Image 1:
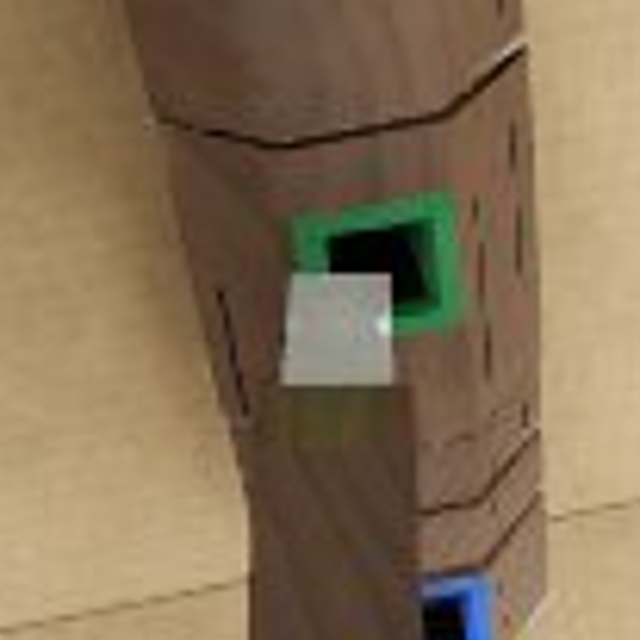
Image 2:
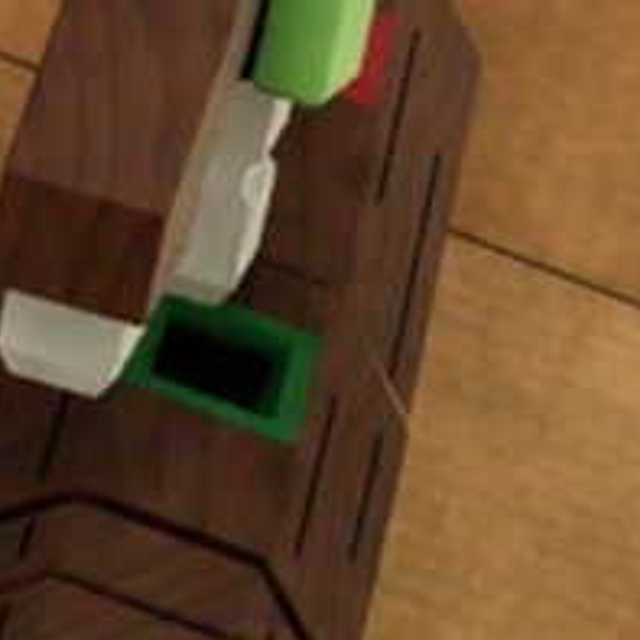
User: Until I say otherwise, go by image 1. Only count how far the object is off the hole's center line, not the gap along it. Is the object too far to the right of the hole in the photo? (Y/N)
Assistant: N
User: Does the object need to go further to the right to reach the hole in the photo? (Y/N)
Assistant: Y
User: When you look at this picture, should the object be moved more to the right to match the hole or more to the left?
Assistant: right
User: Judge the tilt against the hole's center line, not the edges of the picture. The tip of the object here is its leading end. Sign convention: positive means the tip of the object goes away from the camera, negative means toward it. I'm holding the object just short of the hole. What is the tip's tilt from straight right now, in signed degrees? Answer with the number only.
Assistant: 8
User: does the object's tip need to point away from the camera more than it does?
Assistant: no
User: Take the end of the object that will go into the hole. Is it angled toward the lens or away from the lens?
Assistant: Away from the lens
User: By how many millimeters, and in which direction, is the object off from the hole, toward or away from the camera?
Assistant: 2.4 mm toward the camera
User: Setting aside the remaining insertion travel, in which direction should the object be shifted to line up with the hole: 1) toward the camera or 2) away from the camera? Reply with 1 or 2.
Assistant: 2
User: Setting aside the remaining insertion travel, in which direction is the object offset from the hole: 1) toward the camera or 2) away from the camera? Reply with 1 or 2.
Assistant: 1
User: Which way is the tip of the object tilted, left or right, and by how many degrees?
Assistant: Right, 8 degrees
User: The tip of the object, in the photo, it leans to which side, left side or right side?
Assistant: right
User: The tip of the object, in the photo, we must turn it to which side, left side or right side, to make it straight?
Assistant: left
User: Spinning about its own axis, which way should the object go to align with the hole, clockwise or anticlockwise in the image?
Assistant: It should go anticlockwise.
